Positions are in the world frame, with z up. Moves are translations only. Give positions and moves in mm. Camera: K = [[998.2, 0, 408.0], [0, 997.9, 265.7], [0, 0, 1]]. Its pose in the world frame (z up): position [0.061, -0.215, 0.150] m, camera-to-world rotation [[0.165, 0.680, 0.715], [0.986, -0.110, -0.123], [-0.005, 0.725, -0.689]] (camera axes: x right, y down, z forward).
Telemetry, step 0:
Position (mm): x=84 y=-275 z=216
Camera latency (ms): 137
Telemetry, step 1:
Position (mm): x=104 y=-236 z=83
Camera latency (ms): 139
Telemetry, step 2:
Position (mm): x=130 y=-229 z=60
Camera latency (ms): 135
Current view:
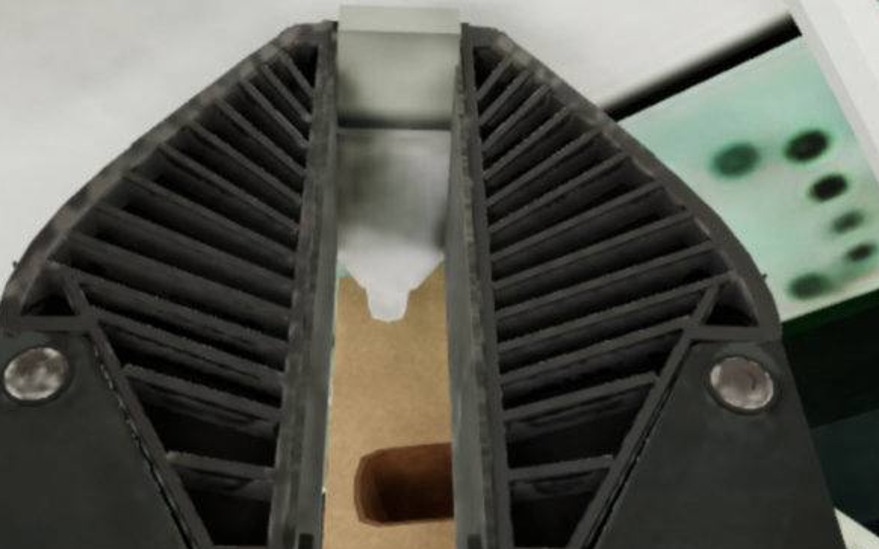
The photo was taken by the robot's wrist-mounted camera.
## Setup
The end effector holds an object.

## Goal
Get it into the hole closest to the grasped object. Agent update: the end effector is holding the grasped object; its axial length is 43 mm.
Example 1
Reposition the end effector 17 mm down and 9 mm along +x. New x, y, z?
x=139 y=-229 z=43
